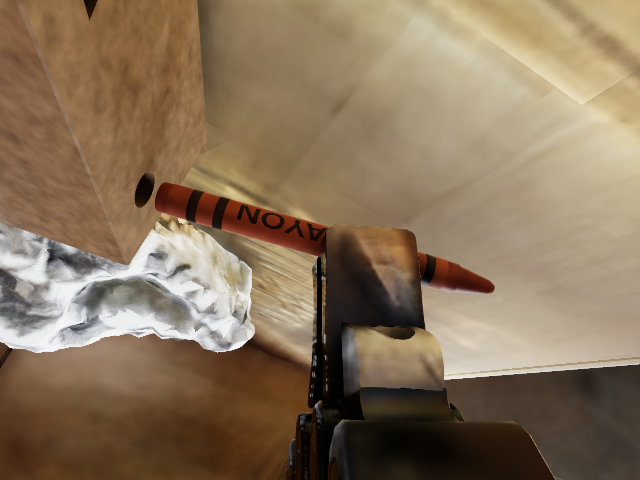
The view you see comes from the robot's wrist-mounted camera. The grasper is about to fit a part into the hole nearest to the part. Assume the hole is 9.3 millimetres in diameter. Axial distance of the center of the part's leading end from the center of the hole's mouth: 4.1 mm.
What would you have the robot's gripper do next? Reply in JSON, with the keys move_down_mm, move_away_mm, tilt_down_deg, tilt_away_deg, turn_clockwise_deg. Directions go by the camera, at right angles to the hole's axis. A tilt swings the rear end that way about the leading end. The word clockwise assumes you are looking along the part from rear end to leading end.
{"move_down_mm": -0.3, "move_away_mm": -0.1, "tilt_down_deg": 3, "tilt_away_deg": -3, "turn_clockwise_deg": 0}
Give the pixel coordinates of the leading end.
[160, 196]
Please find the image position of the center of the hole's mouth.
[144, 189]
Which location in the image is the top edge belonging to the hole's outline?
[151, 171]
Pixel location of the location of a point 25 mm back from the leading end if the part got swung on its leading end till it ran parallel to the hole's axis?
[256, 229]
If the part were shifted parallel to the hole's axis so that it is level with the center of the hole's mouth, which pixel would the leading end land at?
[144, 190]
